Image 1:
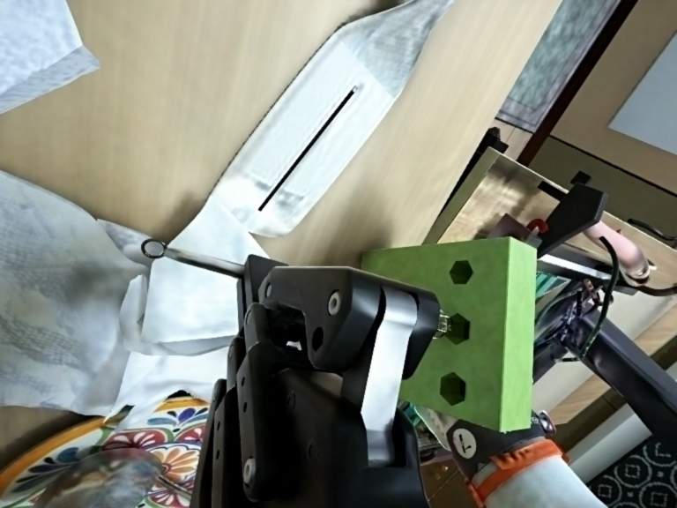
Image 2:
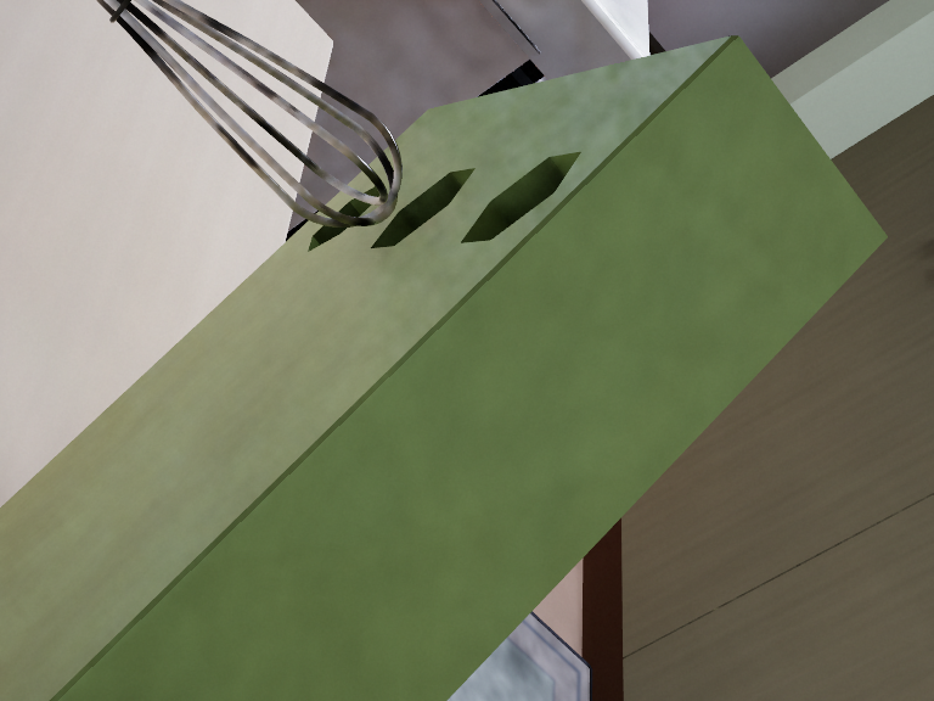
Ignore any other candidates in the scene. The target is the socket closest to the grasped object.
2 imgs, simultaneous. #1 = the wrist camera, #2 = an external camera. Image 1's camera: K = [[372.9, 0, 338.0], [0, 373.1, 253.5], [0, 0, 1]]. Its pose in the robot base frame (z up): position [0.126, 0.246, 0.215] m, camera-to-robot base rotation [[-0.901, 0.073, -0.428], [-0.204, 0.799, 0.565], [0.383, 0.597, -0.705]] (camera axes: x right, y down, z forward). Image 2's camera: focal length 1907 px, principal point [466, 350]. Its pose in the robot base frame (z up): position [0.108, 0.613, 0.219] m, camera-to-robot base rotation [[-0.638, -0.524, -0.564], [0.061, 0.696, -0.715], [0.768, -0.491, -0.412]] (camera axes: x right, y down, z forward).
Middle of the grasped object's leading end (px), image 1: [449, 326]
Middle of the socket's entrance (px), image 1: [456, 328]
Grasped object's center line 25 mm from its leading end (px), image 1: [418, 318]
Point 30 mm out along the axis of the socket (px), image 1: [425, 324]
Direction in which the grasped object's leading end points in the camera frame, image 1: [0.86, 0.28, 0.43]
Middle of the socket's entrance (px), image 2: [422, 208]
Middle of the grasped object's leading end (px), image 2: [393, 210]
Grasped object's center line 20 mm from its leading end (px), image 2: [286, 124]
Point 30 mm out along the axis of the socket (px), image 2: [290, 49]
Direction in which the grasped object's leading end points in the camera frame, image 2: [0.76, 0.60, 0.24]
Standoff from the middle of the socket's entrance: 0.3 cm
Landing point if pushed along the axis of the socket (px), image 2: [404, 224]
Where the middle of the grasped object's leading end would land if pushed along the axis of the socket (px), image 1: [451, 327]

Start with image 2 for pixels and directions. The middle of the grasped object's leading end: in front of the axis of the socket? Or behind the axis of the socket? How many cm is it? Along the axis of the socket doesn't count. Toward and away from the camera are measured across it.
0.0 cm

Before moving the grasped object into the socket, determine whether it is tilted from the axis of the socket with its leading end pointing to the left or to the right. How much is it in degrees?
Right, 11 deg

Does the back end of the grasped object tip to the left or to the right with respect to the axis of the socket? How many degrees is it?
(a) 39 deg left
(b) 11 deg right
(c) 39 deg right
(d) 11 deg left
d

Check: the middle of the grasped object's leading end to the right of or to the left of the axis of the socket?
Left

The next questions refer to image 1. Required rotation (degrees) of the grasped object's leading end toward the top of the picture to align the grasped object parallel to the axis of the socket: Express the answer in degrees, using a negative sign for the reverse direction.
+4
